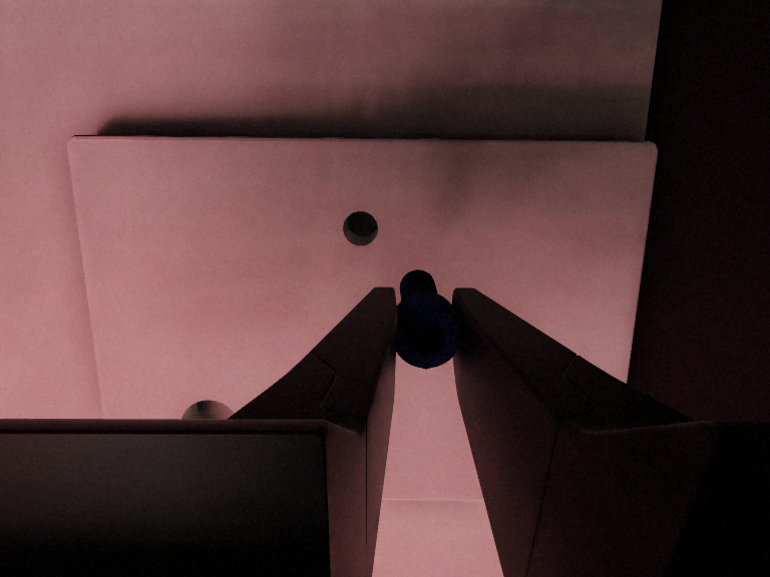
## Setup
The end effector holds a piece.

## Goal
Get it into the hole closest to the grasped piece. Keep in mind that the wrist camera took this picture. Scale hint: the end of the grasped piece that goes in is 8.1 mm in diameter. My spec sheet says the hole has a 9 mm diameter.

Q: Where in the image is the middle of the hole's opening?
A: (360, 228)

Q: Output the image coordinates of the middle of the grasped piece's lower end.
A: (417, 285)

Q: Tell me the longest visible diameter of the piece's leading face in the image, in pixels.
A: 36 px

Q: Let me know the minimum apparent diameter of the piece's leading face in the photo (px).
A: 33 px

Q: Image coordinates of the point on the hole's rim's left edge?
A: (343, 228)

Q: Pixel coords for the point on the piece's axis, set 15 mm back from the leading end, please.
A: (421, 310)

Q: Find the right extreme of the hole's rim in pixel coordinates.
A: (377, 228)

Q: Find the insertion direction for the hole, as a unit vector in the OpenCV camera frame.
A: [0.01, -0.26, 0.97]

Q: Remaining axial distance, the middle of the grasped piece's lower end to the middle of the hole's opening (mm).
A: Unclear when looking along the axis: about 13 to 29 mm. A side view would help.

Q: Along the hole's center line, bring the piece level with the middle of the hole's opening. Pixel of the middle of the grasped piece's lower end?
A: (413, 265)

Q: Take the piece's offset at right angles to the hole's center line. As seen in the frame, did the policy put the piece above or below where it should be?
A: Below

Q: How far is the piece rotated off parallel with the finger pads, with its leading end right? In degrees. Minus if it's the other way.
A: 0

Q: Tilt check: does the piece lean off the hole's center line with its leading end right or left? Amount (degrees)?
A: Left, 1°

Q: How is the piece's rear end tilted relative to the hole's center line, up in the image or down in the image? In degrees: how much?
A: Down, 5°

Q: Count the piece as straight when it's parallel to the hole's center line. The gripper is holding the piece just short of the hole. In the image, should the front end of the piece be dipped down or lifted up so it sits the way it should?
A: down
